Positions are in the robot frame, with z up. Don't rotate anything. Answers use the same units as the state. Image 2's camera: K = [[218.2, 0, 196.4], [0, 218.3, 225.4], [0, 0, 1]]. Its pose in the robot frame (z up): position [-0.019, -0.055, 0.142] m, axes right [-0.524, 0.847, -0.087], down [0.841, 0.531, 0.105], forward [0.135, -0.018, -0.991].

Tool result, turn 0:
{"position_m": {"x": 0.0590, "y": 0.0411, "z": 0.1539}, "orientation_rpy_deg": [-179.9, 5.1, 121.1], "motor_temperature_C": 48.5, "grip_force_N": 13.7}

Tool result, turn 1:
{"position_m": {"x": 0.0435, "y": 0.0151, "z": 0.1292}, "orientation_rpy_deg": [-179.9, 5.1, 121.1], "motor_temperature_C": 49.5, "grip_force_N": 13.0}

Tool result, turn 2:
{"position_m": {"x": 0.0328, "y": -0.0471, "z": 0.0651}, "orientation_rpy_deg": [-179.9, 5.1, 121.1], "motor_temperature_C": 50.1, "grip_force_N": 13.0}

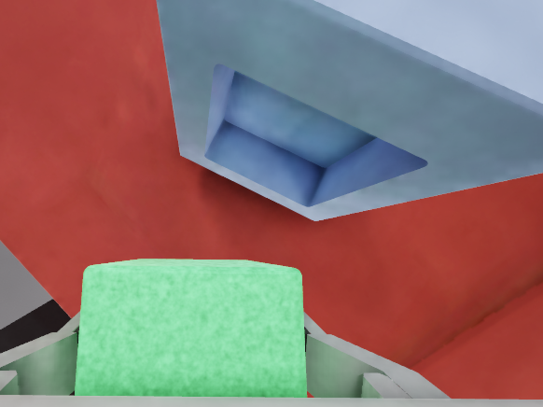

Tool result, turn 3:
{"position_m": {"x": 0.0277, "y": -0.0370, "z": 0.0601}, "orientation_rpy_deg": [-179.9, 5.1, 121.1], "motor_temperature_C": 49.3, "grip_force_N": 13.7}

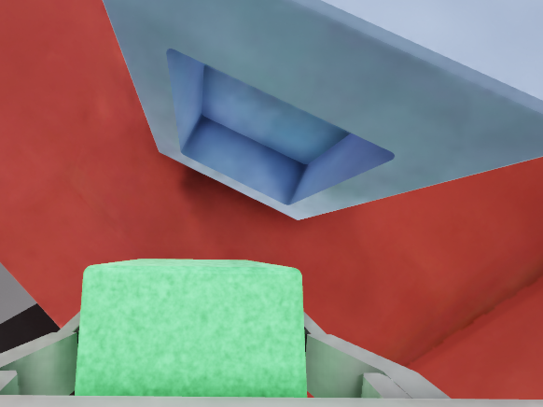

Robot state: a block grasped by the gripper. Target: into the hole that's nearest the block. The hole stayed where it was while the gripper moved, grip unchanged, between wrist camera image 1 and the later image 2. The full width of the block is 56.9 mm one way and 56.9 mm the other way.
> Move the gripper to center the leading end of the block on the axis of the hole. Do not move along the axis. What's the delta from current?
{"x": -0.0021, "y": -0.0001, "z": 0.0093}

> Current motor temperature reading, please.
49.3 C
